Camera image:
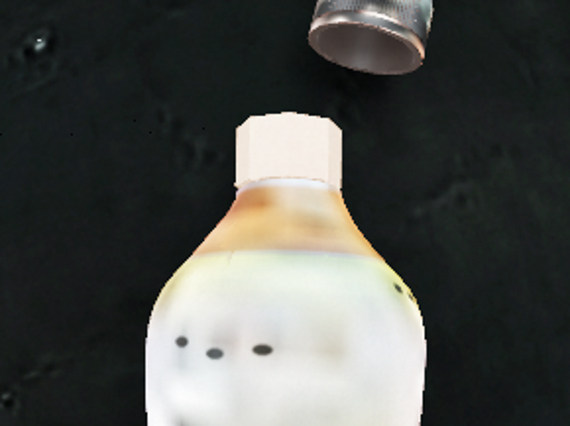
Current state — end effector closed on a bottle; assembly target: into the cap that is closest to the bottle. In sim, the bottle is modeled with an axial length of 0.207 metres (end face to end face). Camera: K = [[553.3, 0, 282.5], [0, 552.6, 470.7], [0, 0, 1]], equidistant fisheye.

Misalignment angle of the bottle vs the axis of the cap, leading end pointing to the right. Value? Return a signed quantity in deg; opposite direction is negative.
-11

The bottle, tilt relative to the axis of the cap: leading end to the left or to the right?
Left

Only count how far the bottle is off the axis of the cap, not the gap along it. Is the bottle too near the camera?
Yes

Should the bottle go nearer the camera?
No

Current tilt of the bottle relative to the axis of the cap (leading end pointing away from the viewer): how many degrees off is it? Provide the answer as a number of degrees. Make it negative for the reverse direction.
1

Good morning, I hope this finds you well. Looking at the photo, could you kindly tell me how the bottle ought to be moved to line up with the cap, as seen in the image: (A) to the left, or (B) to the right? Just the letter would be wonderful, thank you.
B

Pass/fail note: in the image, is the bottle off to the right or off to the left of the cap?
Off to the left

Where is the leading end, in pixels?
(289, 128)

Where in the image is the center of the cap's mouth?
(365, 49)

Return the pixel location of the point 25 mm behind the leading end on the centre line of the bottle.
(287, 225)

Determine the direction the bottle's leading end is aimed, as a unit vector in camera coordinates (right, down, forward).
[0.02, -0.95, -0.31]

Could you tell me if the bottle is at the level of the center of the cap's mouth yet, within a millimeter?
No

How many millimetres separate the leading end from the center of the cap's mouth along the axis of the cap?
30.9 mm

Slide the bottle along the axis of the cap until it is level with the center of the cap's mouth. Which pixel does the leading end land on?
(315, 24)

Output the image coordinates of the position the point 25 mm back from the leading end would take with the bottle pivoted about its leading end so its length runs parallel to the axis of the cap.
(267, 223)
